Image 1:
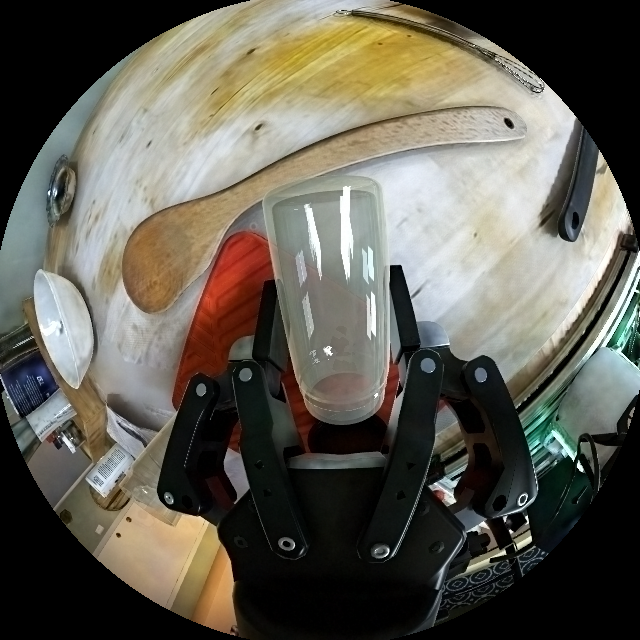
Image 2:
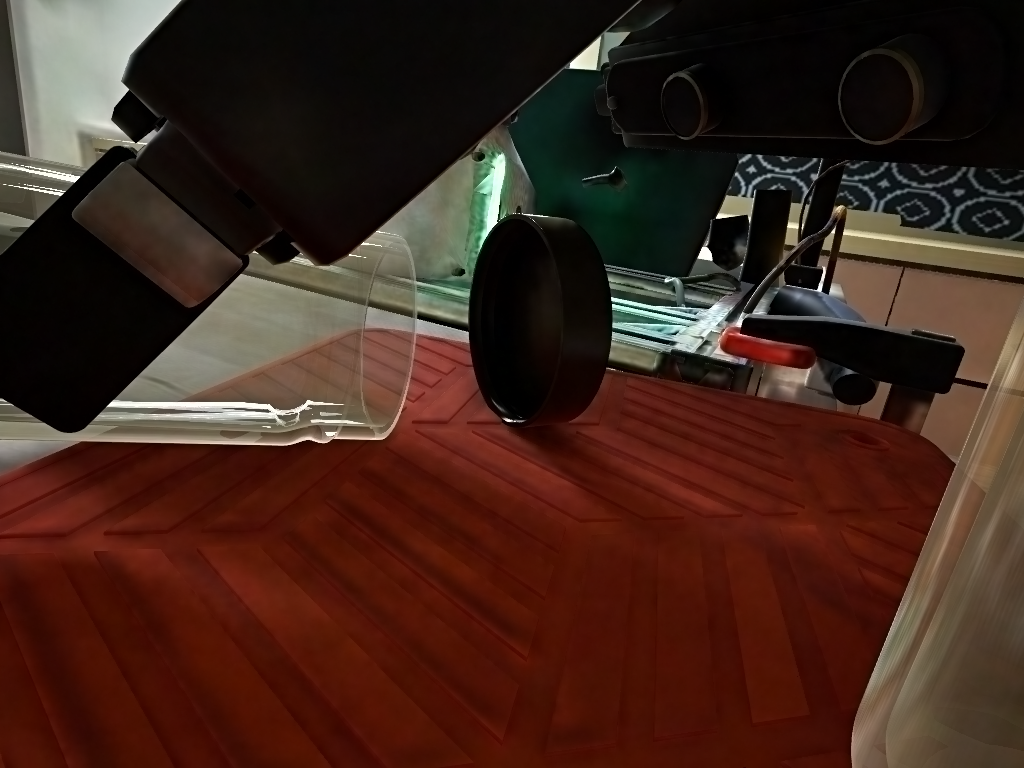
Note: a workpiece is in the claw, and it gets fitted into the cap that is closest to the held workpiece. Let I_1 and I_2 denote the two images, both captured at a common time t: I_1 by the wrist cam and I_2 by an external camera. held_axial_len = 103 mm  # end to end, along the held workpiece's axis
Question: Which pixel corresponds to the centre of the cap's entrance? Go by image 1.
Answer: (347, 434)
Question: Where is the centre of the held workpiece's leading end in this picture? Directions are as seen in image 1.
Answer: (344, 394)
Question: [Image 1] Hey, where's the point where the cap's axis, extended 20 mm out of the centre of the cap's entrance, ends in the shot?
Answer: (345, 411)
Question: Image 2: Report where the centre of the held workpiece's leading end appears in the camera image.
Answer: (384, 338)
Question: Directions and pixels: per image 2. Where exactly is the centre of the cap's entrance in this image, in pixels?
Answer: (508, 322)
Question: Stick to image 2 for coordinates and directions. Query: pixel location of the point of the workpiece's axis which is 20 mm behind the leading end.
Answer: (288, 327)
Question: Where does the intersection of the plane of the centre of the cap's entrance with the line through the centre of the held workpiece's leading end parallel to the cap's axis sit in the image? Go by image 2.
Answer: (507, 336)
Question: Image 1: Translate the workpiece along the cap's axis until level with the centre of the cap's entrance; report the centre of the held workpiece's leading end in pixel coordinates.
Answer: (348, 430)
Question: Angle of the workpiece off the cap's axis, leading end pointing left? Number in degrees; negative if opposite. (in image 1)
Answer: 1
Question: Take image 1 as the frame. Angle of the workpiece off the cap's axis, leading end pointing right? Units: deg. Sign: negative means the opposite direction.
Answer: -1
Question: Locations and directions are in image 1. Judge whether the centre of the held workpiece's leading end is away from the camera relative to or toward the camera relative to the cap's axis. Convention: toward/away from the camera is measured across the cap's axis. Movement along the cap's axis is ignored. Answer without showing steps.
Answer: Away
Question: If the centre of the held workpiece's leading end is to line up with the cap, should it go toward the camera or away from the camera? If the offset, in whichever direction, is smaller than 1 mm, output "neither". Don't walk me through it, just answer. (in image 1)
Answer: Toward
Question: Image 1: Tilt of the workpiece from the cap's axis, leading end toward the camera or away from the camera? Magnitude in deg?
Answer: Away, 7°
